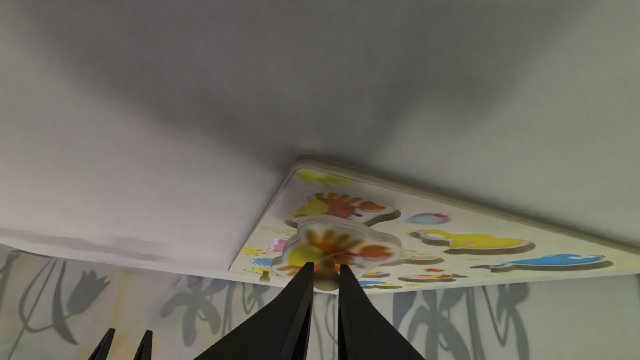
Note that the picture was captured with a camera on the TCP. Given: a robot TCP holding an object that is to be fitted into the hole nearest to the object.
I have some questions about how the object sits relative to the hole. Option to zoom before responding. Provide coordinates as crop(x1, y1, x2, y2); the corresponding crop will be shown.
crop(270, 100, 490, 320)
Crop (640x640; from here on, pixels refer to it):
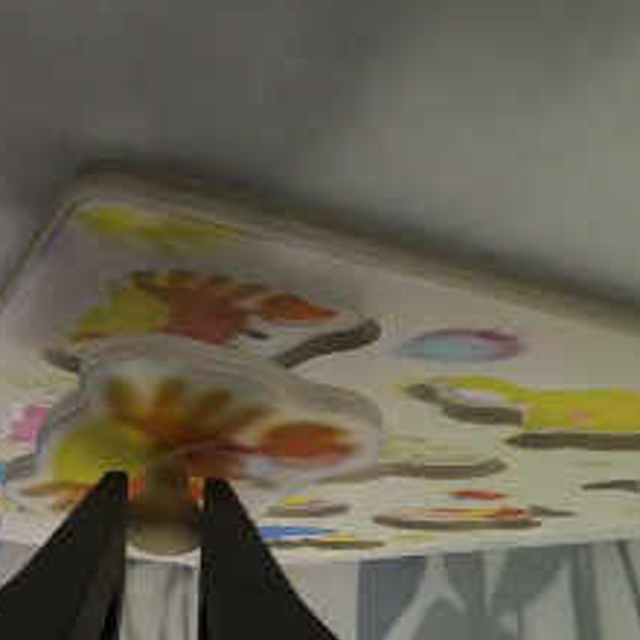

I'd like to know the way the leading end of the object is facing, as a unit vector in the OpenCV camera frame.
[0.09, -0.76, 0.64]

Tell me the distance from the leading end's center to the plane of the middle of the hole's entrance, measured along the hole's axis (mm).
19.7 mm

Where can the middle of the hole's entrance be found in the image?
(198, 347)

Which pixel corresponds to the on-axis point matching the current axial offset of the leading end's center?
(190, 463)

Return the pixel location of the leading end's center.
(178, 449)

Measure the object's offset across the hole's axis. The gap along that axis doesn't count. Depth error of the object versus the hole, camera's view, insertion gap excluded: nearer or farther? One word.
nearer

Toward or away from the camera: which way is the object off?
Toward the camera

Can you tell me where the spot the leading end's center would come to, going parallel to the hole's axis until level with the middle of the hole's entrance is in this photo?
(187, 326)

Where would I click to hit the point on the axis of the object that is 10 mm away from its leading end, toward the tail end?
(173, 514)

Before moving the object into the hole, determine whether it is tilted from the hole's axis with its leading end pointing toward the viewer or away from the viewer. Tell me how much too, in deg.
Away, 13°

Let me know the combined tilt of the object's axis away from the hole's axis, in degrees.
13°

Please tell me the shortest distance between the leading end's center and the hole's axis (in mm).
10.1 mm
